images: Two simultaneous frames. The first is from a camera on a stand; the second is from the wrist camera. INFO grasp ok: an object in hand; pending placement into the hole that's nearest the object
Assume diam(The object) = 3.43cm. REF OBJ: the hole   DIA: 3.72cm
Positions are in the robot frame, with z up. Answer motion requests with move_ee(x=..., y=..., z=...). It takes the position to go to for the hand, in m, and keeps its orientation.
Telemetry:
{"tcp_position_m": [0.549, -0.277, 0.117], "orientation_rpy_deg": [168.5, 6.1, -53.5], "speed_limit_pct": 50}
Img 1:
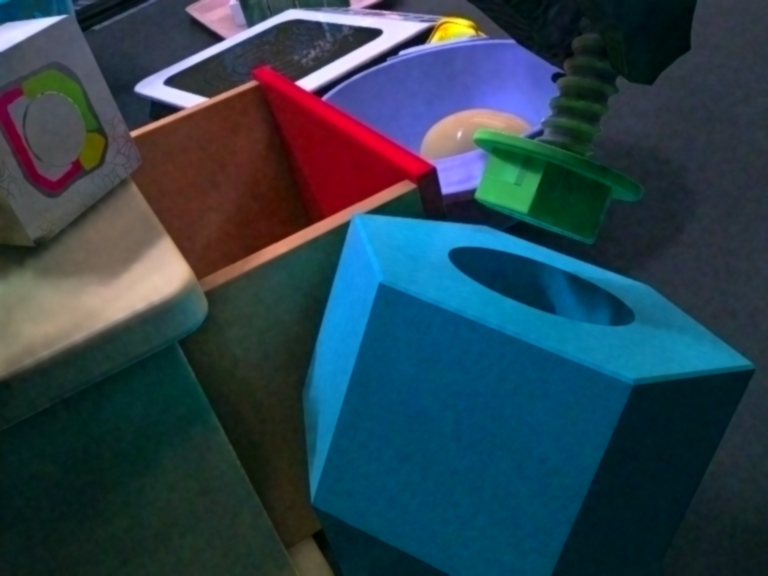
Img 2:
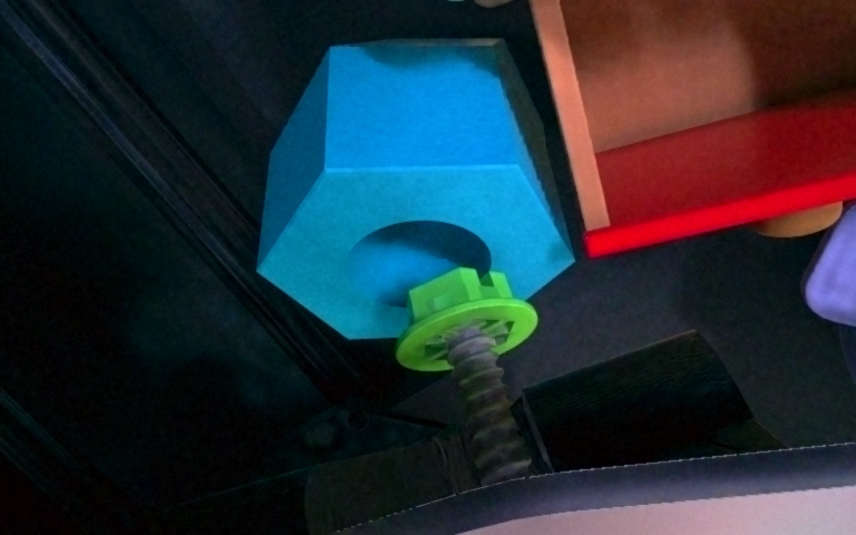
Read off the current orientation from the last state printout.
[168.5, 6.1, -53.5]
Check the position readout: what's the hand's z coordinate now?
0.117 m
